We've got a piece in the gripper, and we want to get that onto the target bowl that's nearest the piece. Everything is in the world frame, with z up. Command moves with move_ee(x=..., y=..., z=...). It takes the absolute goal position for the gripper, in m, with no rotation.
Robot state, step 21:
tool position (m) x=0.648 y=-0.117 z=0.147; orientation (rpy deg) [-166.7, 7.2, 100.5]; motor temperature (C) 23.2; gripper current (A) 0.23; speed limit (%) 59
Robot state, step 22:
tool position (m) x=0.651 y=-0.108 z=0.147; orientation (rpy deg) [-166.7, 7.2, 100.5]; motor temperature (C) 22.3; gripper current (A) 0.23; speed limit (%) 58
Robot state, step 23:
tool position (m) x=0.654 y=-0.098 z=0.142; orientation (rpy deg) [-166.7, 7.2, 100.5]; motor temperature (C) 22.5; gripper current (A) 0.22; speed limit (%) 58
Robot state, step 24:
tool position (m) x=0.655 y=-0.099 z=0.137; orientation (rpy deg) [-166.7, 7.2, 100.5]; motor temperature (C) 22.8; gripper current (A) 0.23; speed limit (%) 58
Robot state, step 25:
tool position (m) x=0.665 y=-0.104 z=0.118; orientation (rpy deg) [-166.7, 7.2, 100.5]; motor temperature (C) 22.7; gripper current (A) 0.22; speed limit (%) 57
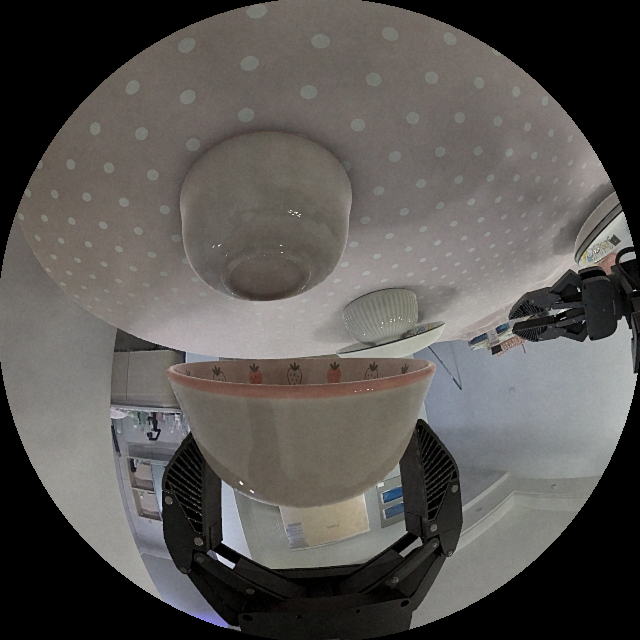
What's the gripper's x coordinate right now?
0.665 m
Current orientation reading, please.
[-166.7, 7.2, 100.5]
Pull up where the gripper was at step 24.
x=0.655 y=-0.099 z=0.137
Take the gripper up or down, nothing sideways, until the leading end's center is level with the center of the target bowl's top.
move_ee(x=0.665, y=-0.104, z=0.070)
